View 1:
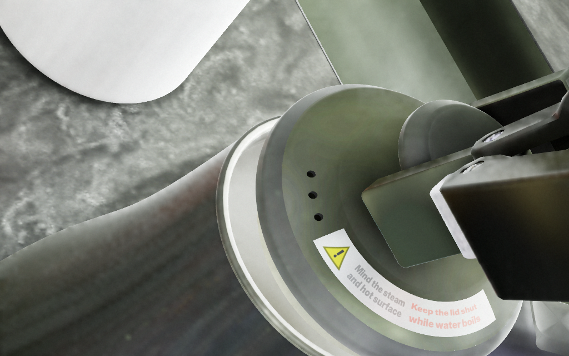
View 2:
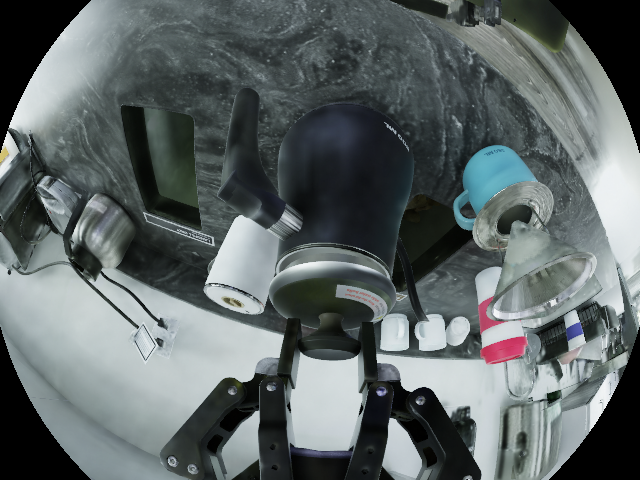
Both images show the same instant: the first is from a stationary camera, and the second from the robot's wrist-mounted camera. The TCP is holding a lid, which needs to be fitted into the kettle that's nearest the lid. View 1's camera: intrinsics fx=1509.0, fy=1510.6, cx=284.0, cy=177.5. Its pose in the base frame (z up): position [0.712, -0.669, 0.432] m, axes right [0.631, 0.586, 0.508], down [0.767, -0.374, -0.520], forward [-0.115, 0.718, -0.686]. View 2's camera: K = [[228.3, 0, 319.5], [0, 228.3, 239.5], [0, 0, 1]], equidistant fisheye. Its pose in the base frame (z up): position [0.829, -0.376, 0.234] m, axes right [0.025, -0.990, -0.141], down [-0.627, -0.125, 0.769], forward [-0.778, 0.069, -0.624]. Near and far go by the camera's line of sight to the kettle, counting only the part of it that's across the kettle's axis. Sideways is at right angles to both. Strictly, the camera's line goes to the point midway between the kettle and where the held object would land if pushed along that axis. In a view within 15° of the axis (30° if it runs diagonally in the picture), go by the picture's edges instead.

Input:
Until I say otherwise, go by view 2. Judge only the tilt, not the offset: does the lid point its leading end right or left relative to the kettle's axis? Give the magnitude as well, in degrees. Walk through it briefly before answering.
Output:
Leading end at (333, 285)
30 mm back along its center line: (330, 327)
If it were straight, that would be at (327, 327)
The difference has a component of 3.4 px right
At about 1.67 px/mm, that's 3.4 / 1.67 = 2.0 mm
Its rear end leans asin(2.0 / 30) = 4° that way, so its leading end points left
Answer: Left, 4 degrees

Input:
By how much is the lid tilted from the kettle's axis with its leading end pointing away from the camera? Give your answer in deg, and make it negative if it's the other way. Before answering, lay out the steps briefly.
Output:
Leading end at (333, 285)
30 mm back along its center line: (330, 327)
If it were straight, that would be at (327, 327)
The difference has a component of 0.7 px closer to the camera
At about 0.48 px/mm, that's 0.7 / 0.48 = 1.5 mm
Its rear end leans asin(1.5 / 30) = 3° that way, so its leading end points farther from the camera
Answer: 3

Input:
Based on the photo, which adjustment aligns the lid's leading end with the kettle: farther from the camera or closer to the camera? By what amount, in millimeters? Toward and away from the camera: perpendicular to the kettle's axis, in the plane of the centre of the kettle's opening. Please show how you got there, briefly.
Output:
View 2: leading end at (333, 285), kettle at (332, 282)
View 1: leading end at (370, 243), kettle at (353, 240)
Let g be the gap along the axis, d the offset away from view 2's camera, and s the offset to the right in view 2
s ≈ 0.5 mm
In view 2 it looks 1.8 mm out along the axis: 0.88 g + 0.48 d = 1.8
In view 1 it looks 3.6 mm across the axis (down is positive): -1.0 d - 0.06 s = 3.6
Solving: g = 4.0 mm, d = -3.6 mm
Answer: Farther, 3.6 mm
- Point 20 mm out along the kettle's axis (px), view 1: (396, 201)
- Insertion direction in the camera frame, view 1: [-0.51, 0.52, 0.69]
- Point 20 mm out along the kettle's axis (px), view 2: (329, 308)
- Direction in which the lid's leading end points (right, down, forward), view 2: [0.07, -0.74, 0.67]
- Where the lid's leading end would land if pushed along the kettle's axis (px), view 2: (333, 279)
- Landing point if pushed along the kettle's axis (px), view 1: (361, 251)
